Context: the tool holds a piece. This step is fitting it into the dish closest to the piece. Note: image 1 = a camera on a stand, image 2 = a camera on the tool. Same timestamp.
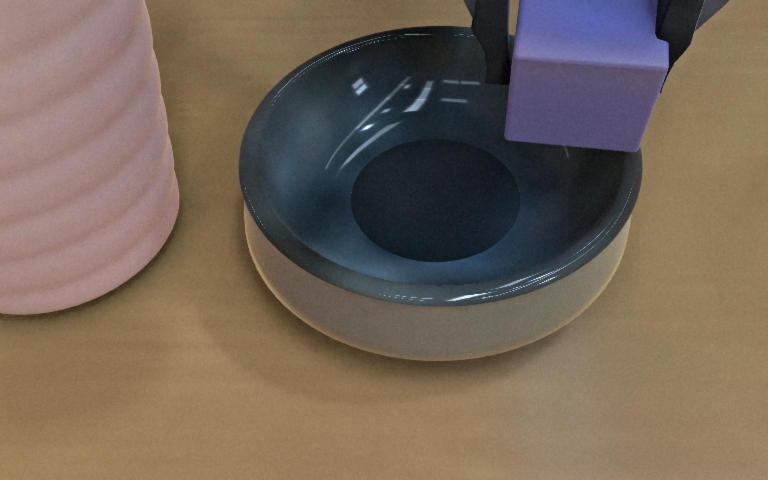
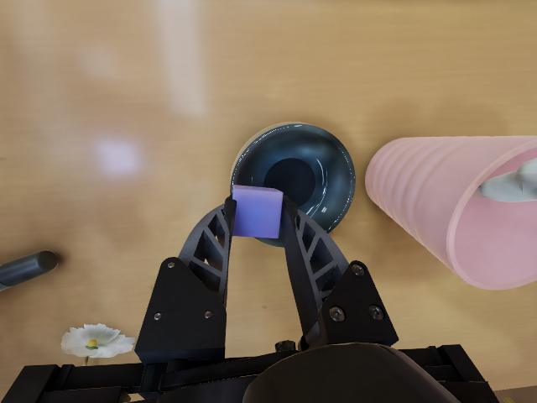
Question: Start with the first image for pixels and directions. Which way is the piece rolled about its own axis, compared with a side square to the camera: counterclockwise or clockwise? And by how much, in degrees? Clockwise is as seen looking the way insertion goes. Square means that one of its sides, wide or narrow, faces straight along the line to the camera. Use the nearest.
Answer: counterclockwise, 6 deg
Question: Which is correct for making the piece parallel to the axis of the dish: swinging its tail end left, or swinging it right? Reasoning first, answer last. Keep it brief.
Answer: Leading end at (573, 98)
20 mm back along its center line: (586, 36)
If it were straight, that would be at (590, 24)
The difference has a component of 2.8 px left
At about 4.81 px/mm, that's 2.8 / 4.81 = 0.6 mm
Its tail end leans asin(0.6 / 20) = 2° that way, so its leading end points right
Final answer: right
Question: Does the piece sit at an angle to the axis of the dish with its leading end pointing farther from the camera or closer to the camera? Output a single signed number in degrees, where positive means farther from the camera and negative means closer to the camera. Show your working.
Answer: Leading end at (573, 98)
20 mm back along its center line: (586, 36)
If it were straight, that would be at (590, 24)
The difference has a component of 10.8 px closer to the camera
At about 2.7 px/mm, that's 10.8 / 2.7 = 4.0 mm
Its tail end leans asin(4.0 / 20) = 12° that way, so its leading end points farther from the camera
Final answer: 12
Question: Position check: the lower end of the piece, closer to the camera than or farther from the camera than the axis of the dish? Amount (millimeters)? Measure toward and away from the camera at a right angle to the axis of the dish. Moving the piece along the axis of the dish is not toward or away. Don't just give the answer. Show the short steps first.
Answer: The first image: leading end at (573, 98), dish at (437, 139)
The second image: leading end at (252, 206), dish at (294, 191)
Let g be the gap along the axis, d the offset away from the first image's camera, and s the offset to the right in the first image
s ≈ 29.9 mm
In the first image it looks 11.2 mm out along the axis: 0.74 g + 0.67 d - 0.08 s = 11.2
In the second image it looks -30.4 mm across the axis (right is positive): -0.69 d - 0.73 s = -30.4
Solving: g = 7.1 mm, d = 12.4 mm
Final answer: farther, 12.4 mm
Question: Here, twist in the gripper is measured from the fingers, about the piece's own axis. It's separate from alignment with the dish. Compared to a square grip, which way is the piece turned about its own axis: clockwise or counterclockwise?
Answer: clockwise
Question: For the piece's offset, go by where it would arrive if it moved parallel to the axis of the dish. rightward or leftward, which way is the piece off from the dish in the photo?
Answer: rightward
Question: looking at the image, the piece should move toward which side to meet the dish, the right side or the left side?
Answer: the left side
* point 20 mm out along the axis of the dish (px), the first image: (441, 70)
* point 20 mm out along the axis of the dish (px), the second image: (301, 200)
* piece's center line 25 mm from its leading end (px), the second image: (256, 213)
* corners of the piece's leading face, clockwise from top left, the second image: (233, 184), (275, 188), (271, 227), (230, 225)
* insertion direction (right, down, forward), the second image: [-0.10, -0.33, 0.94]
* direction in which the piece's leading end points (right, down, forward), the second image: [-0.15, -0.13, 0.98]
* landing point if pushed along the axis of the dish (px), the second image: (252, 203)
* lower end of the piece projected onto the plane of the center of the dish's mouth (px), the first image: (568, 121)
